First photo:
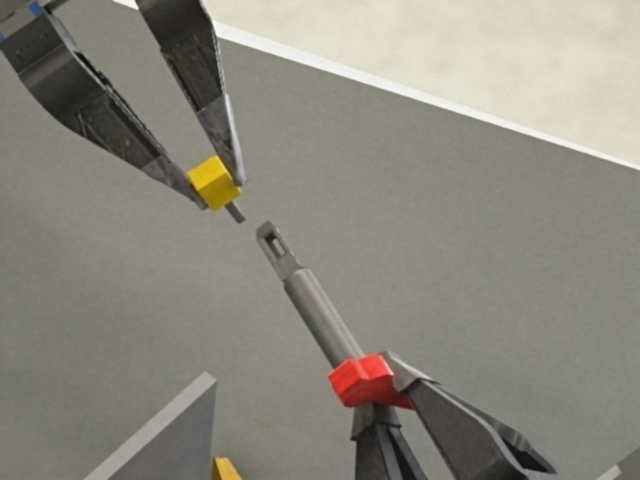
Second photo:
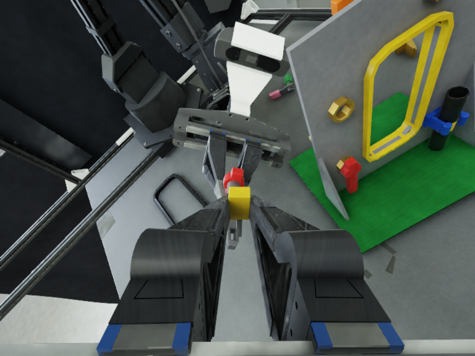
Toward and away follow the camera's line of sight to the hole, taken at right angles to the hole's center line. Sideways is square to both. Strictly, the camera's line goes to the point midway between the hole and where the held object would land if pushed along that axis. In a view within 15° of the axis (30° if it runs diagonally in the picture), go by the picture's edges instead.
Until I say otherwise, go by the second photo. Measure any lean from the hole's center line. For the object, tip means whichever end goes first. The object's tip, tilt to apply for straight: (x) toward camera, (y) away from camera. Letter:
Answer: x
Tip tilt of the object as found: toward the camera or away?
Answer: As found, the tip is tilted 7° away from the camera.
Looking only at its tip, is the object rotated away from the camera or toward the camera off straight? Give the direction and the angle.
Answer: Away from the camera, 7°
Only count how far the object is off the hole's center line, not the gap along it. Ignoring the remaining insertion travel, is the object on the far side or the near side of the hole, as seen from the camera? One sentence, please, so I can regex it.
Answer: It is on the near side.
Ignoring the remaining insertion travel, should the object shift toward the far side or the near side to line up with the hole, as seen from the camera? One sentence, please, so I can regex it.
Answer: It should shift toward the far side.
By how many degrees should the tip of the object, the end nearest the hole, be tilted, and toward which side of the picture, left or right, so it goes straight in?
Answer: 14° to the left
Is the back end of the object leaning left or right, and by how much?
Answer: Left, 14°
